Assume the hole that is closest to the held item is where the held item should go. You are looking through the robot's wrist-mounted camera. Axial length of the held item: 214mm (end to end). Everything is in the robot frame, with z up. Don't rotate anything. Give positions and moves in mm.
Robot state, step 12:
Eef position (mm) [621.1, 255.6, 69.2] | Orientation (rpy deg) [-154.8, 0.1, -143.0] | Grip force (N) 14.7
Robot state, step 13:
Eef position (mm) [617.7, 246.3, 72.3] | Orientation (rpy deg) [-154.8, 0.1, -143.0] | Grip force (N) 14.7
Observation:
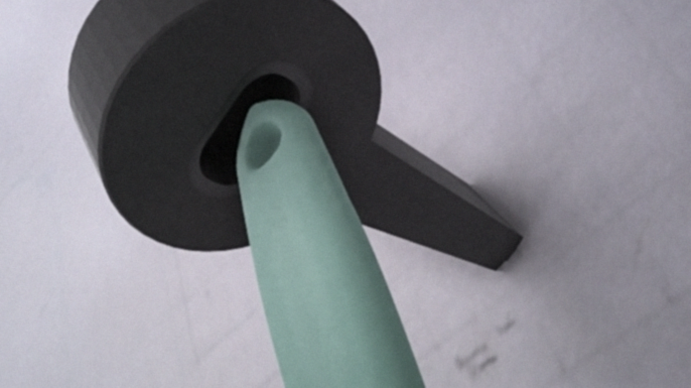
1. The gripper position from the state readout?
[617.7, 246.3, 72.3]

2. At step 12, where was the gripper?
[621.1, 255.6, 69.2]
